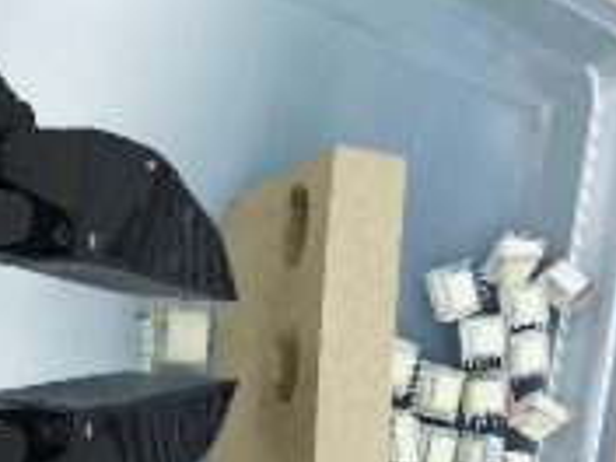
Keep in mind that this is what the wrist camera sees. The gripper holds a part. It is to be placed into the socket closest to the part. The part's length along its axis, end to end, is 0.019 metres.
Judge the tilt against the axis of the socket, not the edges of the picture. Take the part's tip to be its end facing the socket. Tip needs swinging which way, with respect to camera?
Toward the camera.
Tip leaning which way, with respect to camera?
Away from the camera.
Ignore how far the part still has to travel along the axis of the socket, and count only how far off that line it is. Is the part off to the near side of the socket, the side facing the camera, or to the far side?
far
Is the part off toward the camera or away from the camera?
away from the camera
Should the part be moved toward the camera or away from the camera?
toward the camera
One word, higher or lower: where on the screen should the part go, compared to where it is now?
lower
